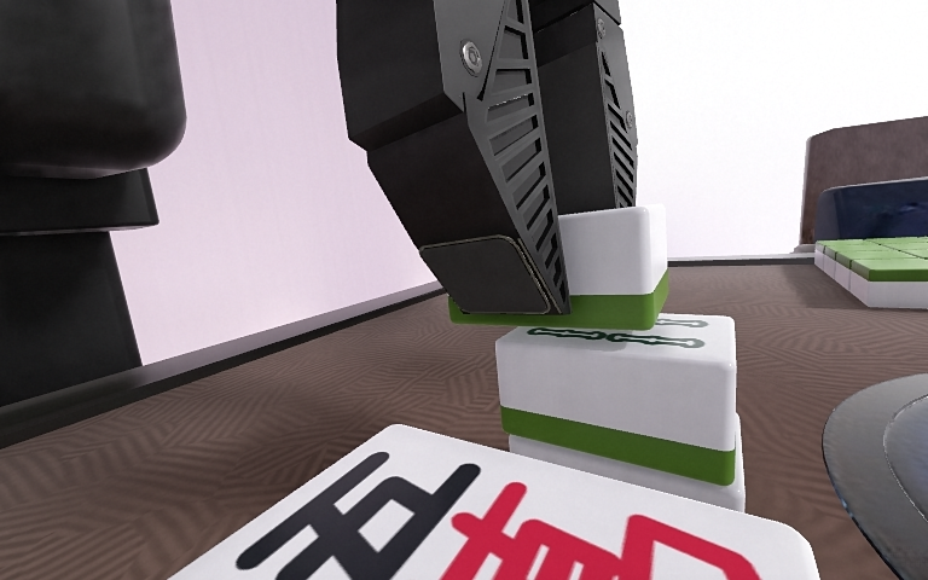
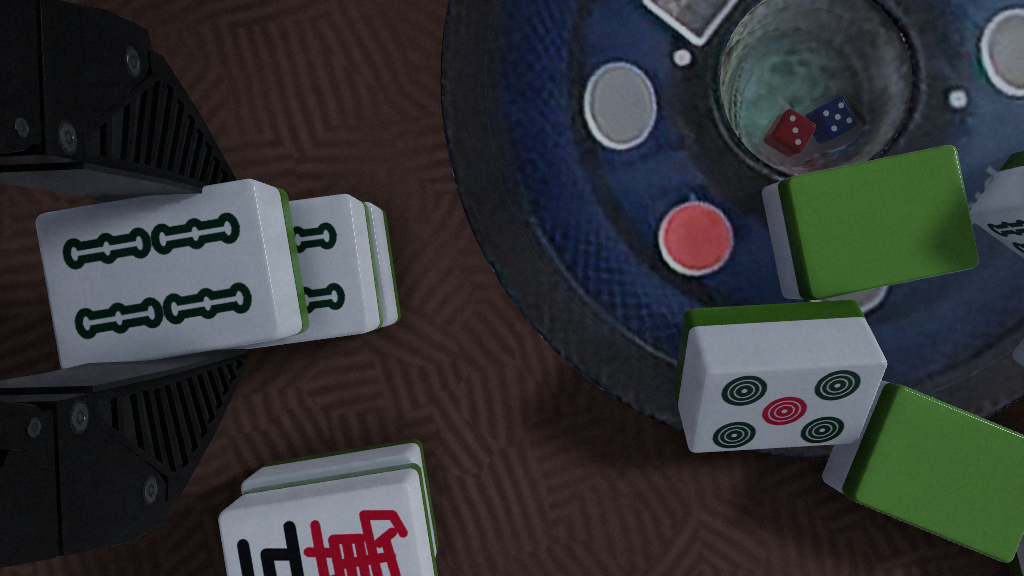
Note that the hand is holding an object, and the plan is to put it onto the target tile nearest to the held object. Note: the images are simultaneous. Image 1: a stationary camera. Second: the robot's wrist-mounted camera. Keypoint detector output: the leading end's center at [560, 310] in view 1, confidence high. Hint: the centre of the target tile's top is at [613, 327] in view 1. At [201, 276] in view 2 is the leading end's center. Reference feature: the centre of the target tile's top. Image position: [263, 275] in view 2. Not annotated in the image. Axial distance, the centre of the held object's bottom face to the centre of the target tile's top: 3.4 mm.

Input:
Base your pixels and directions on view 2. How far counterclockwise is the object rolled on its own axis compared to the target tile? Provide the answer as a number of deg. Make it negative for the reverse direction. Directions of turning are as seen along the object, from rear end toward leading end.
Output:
2
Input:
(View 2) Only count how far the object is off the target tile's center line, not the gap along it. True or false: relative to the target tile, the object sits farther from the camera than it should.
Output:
True
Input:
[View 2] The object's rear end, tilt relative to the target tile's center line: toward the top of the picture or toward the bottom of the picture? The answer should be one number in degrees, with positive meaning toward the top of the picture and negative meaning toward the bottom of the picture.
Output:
-1
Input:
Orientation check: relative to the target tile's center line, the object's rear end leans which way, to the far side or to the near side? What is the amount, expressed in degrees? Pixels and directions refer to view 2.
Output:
far side, 1 degree
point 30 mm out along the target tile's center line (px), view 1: [609, 204]
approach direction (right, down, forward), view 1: [0.10, 0.98, 0.17]
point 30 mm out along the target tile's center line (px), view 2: [223, 274]
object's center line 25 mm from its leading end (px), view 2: [156, 276]
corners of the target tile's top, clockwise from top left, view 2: [154, 217], [352, 191], [371, 333], [174, 359]
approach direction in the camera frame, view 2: [-0.01, 0.00, 1.00]
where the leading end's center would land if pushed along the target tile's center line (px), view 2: [206, 276]
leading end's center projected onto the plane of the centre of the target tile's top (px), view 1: [560, 322]
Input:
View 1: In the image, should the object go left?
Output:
No
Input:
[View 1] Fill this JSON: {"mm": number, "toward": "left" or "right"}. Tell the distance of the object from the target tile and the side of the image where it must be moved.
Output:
{"mm": 13.0, "toward": "right"}
